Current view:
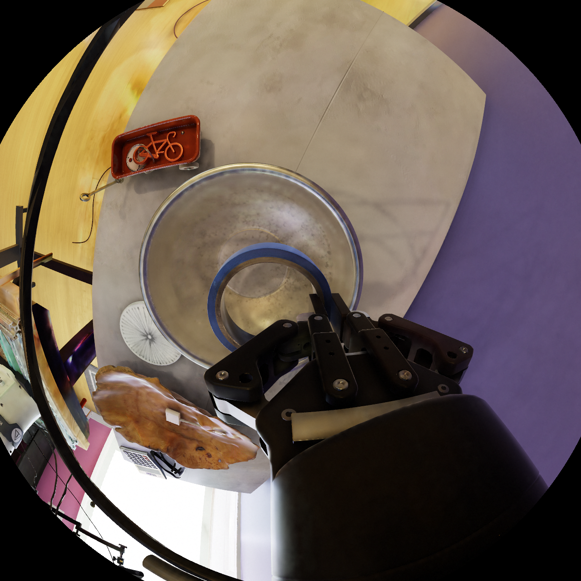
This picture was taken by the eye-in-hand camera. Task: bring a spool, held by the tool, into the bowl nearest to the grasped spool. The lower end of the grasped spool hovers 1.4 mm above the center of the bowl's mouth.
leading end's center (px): x=269, y=299
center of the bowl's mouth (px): x=246, y=288
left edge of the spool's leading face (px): x=212, y=294
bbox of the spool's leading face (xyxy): [213, 242, 324, 346]
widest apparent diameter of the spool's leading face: 112 px
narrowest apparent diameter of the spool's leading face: 104 px
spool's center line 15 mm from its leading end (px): x=269, y=307
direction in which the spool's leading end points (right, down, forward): [-0.10, -0.37, 0.93]
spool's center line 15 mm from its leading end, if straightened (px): x=269, y=307
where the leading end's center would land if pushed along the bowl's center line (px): x=269, y=298
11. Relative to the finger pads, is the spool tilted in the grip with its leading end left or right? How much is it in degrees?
3 deg left
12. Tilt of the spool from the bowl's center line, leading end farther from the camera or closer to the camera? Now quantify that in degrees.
1 deg farther
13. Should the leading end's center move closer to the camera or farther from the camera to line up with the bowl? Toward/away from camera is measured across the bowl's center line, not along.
closer
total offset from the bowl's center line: 2.04 cm
